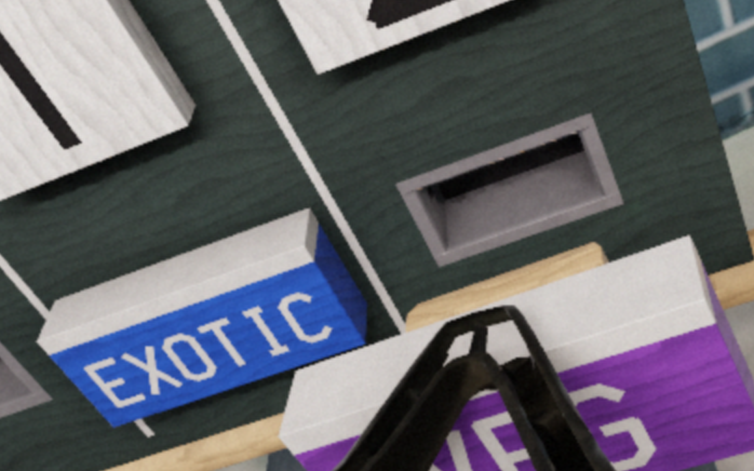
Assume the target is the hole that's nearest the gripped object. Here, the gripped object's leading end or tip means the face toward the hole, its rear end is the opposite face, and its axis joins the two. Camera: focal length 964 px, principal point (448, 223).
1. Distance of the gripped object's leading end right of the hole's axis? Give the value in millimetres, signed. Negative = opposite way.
-1.7

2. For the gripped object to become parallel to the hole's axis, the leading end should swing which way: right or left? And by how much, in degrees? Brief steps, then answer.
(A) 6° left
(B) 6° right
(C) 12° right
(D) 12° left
Leading end at (520, 301)
30 mm back along its center line: (520, 415)
If it were straight, that would be at (537, 414)
The difference has a component of 17.5 px left
At about 5.9 px/mm, that's 17.5 / 5.9 = 3.0 mm
Its rear end leans asin(3.0 / 30) = 6° that way, so its leading end points right
Final answer: A

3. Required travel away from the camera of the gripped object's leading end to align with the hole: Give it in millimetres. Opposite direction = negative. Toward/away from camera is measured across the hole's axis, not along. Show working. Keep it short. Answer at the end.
Leading end at (520, 301), hole at (510, 194)
Gap along the axis ≈ 53.8 mm
Pushed straight in, it lands at (497, 157)
Its miss has a component of 38.0 px towards the camera
Scale that way ≈ 3.44 px/mm
Offset = 38.0 / 3.44 = 11.0 mm
Final answer: 11.0

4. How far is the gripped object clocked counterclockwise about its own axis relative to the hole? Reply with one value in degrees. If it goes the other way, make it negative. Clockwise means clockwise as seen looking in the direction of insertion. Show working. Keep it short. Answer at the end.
Across its leading end, its midline runs from (433, 330) to (612, 269)
Matched to the hole, that would run from (429, 325) to (615, 276)
So it's rolled about 5° counterclockwise
Final answer: 5
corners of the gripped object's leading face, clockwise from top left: (414, 302), (596, 238), (627, 299), (451, 358)
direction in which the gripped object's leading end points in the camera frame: [0.06, -0.58, 0.81]
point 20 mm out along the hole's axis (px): (518, 241)
